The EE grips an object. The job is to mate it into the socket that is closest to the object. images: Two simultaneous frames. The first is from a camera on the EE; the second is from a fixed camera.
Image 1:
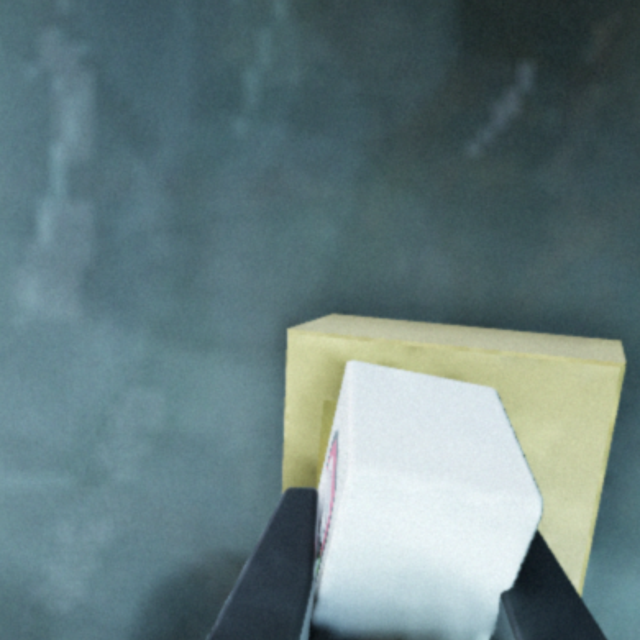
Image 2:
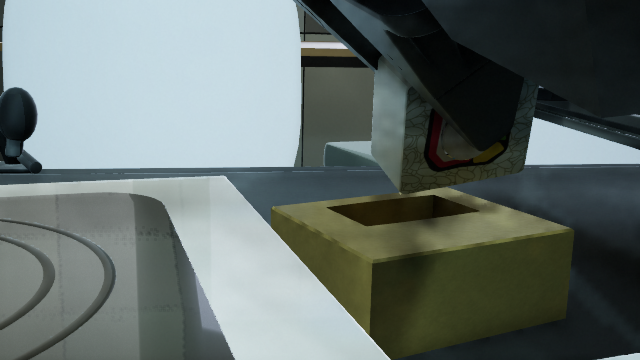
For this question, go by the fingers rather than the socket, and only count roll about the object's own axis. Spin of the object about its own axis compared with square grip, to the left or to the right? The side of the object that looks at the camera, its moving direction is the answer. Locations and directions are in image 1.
Right

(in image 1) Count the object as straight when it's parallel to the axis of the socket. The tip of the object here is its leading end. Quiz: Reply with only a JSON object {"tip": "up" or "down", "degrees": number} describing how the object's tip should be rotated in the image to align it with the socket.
{"tip": "down", "degrees": 11.6}

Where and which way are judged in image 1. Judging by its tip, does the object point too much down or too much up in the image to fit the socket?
up

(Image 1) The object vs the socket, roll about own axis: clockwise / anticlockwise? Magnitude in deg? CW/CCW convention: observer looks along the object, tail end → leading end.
Clockwise, 10.1°

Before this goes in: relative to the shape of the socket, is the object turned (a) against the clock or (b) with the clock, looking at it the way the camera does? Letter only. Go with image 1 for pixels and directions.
b

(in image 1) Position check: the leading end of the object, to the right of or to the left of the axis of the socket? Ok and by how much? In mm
Right, 4.9 mm

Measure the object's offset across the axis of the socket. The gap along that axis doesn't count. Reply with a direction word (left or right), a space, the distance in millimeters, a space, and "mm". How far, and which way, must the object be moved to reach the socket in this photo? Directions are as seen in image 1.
left 4.9 mm

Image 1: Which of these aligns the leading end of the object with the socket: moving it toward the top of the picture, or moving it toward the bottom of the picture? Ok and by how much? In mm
Down, 10.0 mm

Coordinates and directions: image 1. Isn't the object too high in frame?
Yes

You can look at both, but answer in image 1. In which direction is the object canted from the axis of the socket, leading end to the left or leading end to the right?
Left

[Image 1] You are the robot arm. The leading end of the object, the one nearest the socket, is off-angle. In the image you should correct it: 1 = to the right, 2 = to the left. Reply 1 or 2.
1
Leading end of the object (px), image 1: x=389, y=484
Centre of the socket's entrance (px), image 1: x=377, y=516
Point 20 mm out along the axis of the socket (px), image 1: x=341, y=563
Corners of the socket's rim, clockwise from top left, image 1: x=320, y=399, x=455, y=416, x=430, y=627, x=310, y=602
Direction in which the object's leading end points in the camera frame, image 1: [0.03, -0.52, 0.85]
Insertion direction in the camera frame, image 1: [0.32, -0.32, 0.89]
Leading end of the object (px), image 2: x=445, y=164
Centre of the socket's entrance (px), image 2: x=403, y=209
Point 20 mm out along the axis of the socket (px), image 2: x=406, y=136
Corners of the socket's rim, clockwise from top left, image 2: x=324, y=206, x=433, y=194, x=482, y=211, x=367, y=227
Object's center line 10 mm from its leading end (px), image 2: x=449, y=132
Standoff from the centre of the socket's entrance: 12.4 mm
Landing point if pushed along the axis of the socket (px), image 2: x=443, y=209
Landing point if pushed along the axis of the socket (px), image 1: x=408, y=461

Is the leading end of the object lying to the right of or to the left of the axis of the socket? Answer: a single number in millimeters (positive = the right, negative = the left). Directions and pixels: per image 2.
10.8
